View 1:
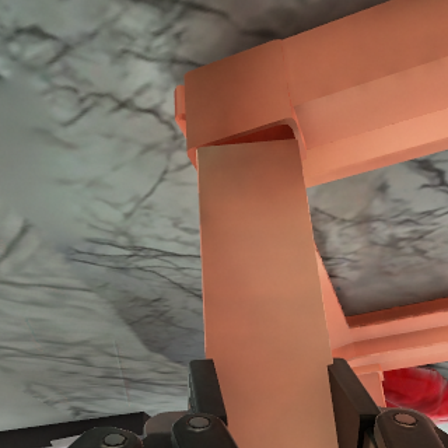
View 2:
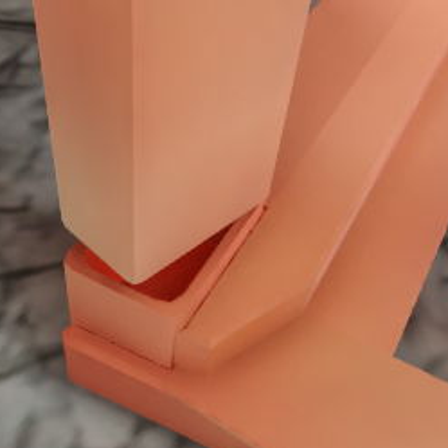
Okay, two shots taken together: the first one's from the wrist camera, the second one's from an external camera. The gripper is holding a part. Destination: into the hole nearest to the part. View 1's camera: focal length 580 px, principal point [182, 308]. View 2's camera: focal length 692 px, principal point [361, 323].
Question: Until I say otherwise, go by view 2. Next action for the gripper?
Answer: Twist the part 18° counterclockwise, as seen from its tail end. Shift the part 0.7 mm right. Then guide it straight in.
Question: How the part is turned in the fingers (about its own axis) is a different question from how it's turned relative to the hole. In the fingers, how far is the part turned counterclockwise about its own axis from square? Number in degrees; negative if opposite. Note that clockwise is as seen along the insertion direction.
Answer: 7
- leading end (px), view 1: [247, 162]
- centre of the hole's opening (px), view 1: [247, 155]
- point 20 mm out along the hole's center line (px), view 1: [251, 198]
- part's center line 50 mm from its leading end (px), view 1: [258, 280]
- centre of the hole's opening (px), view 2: [174, 221]
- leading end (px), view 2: [171, 207]
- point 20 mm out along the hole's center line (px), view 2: [180, 146]
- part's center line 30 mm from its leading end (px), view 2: [179, 78]
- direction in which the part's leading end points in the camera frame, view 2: [-0.26, 0.54, 0.80]
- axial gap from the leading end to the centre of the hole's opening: 4.0 mm
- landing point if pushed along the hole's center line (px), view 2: [170, 220]
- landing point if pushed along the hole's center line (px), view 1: [246, 154]
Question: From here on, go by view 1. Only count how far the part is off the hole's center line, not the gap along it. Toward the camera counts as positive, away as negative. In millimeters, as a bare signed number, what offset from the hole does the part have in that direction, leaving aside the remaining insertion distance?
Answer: 0.6
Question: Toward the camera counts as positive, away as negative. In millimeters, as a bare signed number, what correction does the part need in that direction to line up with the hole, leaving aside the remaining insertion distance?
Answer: -0.6
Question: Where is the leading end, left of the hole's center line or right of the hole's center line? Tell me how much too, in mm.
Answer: left, 0.4 mm
